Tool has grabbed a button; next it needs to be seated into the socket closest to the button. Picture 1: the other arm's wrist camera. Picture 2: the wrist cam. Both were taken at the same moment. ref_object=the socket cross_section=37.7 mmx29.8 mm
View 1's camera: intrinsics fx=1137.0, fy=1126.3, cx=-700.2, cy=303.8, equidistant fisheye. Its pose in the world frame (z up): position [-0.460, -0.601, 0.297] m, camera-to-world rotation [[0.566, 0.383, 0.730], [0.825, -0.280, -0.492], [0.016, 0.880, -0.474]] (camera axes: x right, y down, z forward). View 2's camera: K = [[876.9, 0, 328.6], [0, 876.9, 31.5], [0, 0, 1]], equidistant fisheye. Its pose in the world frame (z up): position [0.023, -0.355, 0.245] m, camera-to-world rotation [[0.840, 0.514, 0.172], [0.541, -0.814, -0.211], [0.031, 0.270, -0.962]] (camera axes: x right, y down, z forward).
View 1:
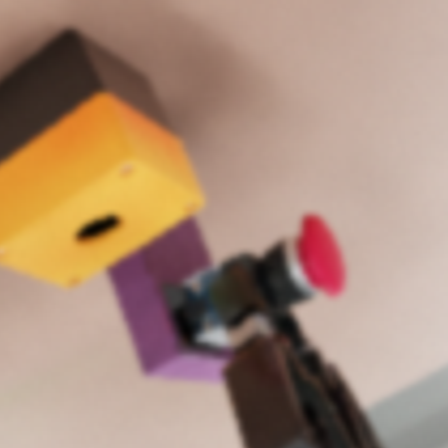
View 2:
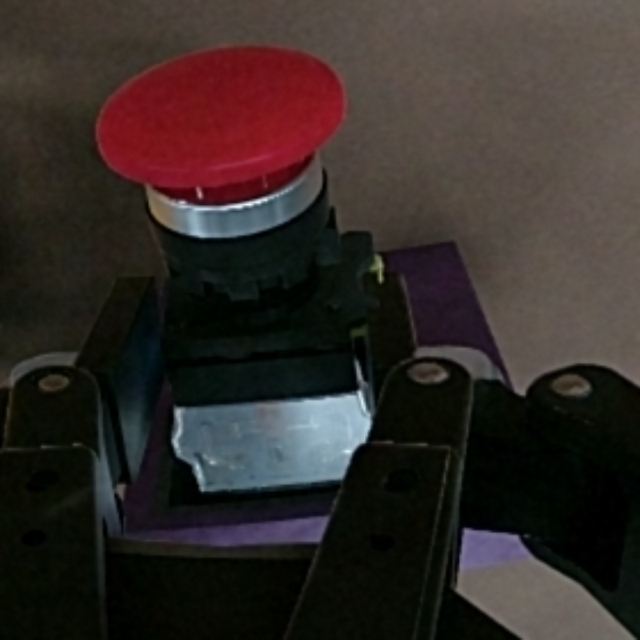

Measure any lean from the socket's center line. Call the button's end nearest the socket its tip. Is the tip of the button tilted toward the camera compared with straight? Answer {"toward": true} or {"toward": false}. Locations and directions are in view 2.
{"toward": false}
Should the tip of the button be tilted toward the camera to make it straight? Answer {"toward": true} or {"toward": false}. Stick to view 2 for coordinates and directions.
{"toward": true}
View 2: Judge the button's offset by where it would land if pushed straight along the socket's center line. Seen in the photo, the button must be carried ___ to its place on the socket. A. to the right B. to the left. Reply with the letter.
B
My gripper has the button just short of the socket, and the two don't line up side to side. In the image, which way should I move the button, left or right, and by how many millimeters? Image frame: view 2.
Left, 4.4 mm
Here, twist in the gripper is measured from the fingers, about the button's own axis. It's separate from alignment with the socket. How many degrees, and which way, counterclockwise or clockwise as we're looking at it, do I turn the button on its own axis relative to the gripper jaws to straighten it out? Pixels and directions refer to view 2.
2.1 degrees clockwise
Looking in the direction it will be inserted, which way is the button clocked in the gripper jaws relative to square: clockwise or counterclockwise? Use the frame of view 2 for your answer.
Counterclockwise
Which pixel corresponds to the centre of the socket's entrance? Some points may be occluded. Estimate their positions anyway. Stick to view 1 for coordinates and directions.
(192, 317)
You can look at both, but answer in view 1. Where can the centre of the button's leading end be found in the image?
(199, 317)
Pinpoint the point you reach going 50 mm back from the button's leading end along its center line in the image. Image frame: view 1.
(281, 276)
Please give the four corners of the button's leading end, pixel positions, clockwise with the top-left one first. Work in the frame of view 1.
(176, 285), (206, 292), (221, 348), (191, 342)
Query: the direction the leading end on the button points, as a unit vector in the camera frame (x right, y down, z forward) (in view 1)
[-0.28, 0.37, 0.89]
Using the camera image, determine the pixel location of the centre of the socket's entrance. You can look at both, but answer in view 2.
(265, 447)
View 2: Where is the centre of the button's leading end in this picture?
(286, 439)
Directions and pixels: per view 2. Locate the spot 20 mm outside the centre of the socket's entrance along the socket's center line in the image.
(249, 372)
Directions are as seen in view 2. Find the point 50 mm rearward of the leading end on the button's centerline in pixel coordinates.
(245, 241)
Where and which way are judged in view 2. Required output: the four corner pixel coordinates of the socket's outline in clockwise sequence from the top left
(179, 410), (352, 391), (366, 487), (167, 506)
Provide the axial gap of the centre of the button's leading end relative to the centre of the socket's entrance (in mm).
1.7 mm
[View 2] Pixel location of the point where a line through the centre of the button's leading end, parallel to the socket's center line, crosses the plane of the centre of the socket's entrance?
(287, 445)
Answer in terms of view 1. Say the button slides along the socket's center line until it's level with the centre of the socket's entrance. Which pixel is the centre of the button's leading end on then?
(196, 318)
